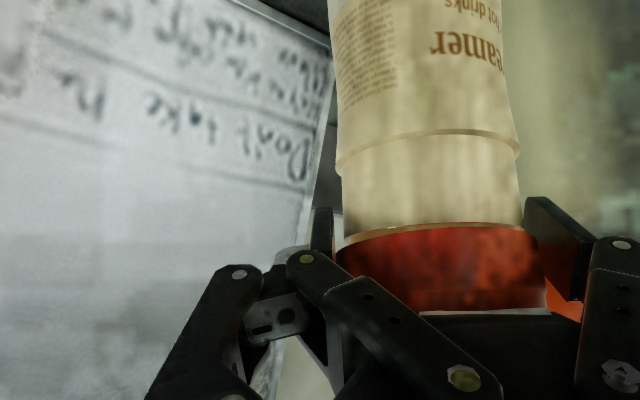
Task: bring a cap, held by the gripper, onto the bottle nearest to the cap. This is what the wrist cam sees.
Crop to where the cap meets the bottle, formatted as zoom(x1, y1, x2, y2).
zoom(170, 50, 520, 400)
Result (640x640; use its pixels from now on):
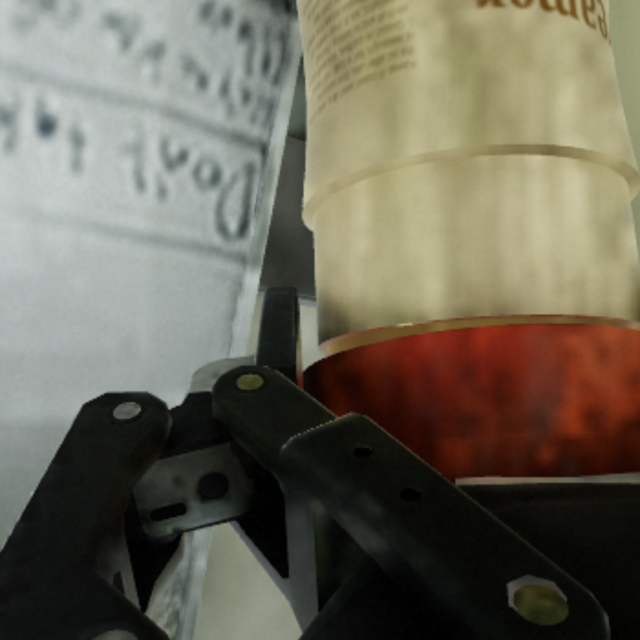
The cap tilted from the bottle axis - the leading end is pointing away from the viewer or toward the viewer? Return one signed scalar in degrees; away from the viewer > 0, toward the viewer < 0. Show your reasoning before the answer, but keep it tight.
If it were straight, the cap would be seen about 84° from end-on
It's seen about 79° from end-on
Its back end leans 84 - 79 = 5° toward the viewer, so its leading end points away from the viewer
So: 5
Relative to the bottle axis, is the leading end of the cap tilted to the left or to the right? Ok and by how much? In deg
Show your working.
Leading end at x=475, y=369
20 mm back along its center line: x=487, y=467
If it were straight, that would be at x=484, y=467
The difference has a component of 3.0 px to the right
At about 5.09 px/mm, that's 3.0 / 5.09 = 0.6 mm
Its back end leans asin(0.6 / 20) = 2° that way, so its leading end points to the left
So: left, 2°
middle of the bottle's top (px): x=472, y=344
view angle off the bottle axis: 82°
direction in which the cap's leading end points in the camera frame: [-0.03, -0.94, 0.33]
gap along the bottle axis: 5.9 mm
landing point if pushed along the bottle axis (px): x=472, y=342
